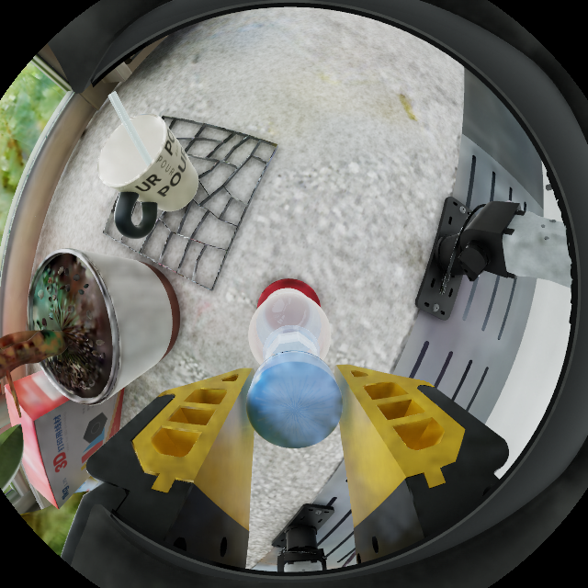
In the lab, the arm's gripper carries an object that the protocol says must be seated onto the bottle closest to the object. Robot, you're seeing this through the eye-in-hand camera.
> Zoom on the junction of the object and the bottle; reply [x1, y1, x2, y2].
[230, 290, 390, 450]
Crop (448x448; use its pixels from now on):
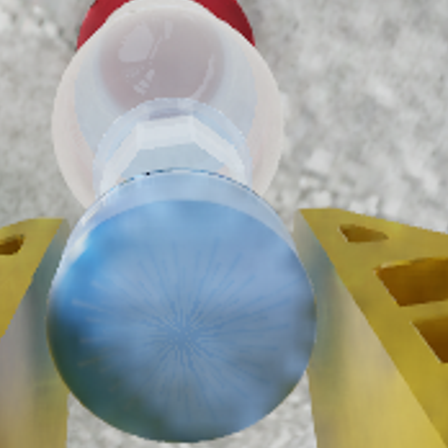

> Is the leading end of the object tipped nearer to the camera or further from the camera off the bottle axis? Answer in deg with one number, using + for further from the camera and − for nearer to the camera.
+6

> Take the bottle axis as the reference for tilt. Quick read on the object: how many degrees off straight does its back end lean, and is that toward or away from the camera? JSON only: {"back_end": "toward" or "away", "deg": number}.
{"back_end": "toward", "deg": 6}

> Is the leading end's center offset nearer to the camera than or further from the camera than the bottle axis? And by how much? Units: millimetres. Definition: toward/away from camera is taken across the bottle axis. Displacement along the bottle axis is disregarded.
1.8 mm further

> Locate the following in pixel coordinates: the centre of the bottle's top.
(175, 207)

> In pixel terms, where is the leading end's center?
(180, 280)

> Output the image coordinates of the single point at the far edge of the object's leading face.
(189, 382)

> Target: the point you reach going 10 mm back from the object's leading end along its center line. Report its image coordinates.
(181, 306)

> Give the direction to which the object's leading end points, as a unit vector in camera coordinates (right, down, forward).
[-0.01, 0.06, 1.00]

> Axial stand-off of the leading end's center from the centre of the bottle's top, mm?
25.7 mm

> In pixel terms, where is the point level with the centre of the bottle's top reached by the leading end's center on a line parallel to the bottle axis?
(174, 217)

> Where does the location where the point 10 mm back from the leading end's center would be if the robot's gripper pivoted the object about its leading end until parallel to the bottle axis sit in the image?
(183, 314)
